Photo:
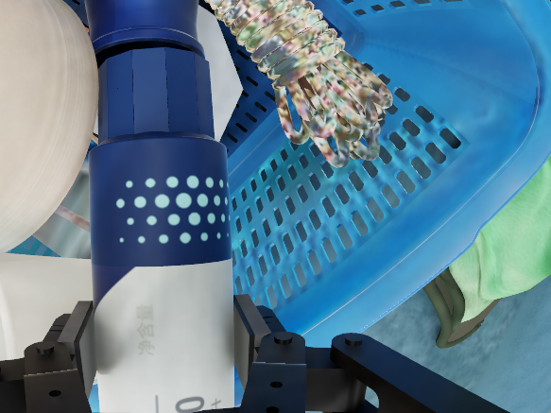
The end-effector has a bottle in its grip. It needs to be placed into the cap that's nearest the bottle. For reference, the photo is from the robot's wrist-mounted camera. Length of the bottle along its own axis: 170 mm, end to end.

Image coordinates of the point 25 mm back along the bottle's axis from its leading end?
(156, 135)

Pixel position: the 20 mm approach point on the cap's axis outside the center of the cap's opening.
(146, 113)

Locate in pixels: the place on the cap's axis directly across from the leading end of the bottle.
(144, 77)

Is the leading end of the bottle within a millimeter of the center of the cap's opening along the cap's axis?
No

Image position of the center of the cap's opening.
(144, 65)

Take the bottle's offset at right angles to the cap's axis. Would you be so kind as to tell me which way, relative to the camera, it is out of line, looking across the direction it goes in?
Toward the camera

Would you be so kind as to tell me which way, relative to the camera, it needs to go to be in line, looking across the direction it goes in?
Away from the camera

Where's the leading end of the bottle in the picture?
(154, 70)

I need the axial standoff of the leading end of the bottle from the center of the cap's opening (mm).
5.3

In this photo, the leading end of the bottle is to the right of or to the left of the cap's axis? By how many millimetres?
3.7 mm right

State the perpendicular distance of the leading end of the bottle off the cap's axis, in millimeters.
8.1
